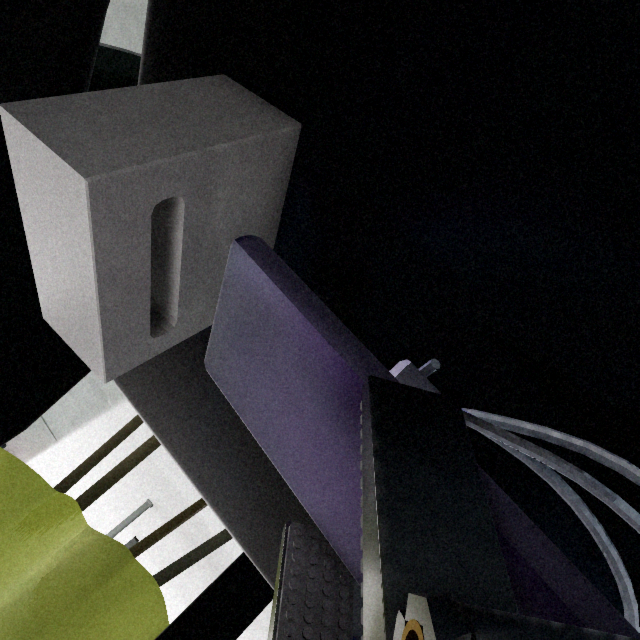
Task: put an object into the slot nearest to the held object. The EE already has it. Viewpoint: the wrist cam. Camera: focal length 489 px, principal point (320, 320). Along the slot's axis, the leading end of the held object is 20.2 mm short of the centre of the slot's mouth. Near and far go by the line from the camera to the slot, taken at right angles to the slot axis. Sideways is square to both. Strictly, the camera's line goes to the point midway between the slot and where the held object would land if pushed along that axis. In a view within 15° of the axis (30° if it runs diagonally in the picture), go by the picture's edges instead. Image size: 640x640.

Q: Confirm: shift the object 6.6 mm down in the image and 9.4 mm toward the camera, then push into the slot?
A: No. Tilt the object's back end 8.3 degrees up in the image and 7.4 degrees away from the camera, pivoting on its leading end. Roll it 5.4 degrees counterclockwise, as seen from its back end. Then make that move, and slide it straight in.
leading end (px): (226, 303)
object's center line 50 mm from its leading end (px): (308, 404)
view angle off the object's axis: 54.1 degrees
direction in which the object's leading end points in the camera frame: [-0.60, -0.65, 0.46]
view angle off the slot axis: 54.3 degrees
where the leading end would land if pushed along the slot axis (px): (189, 271)
